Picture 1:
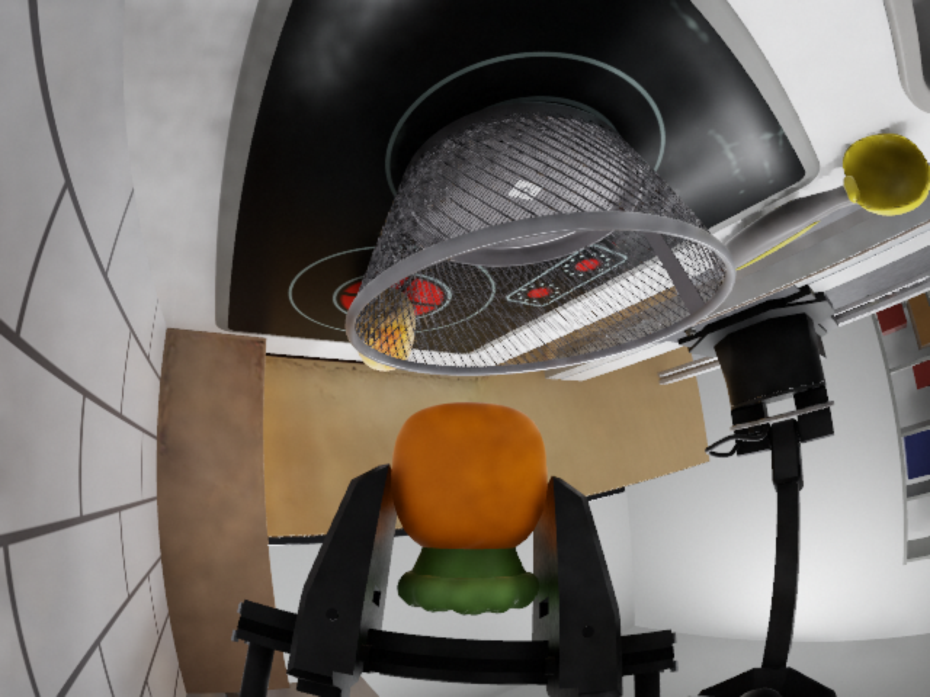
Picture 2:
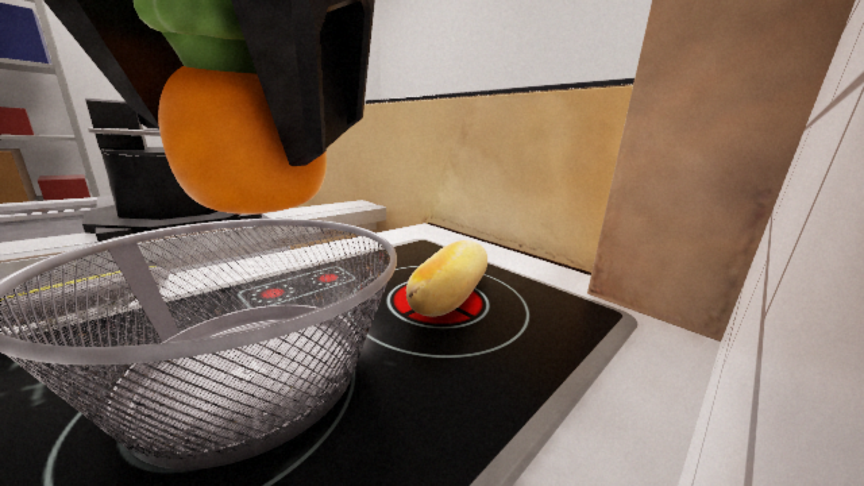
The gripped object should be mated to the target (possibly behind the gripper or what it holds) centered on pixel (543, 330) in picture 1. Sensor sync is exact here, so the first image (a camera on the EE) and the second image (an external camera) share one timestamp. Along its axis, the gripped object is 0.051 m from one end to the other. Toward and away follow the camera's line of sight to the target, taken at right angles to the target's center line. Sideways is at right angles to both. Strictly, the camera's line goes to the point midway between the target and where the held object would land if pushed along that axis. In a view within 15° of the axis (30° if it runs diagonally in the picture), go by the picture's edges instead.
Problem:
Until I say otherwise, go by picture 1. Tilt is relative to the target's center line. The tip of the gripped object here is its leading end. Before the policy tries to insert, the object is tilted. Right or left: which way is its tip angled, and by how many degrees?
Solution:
Right, 4 degrees

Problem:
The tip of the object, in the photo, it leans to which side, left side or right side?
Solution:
right

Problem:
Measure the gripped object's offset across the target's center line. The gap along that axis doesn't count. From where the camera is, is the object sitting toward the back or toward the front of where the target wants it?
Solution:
front

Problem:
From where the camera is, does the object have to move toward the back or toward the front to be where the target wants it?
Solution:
back

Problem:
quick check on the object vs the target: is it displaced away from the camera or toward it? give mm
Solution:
toward the camera, 15.2 mm

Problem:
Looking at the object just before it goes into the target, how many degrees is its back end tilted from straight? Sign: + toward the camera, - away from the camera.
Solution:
+10°

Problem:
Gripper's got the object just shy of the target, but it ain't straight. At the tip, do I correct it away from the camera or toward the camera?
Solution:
Toward

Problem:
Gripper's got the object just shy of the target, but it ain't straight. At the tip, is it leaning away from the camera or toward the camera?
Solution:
Away

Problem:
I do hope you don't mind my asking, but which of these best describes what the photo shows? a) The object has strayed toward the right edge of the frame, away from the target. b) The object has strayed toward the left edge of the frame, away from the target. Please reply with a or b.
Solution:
b
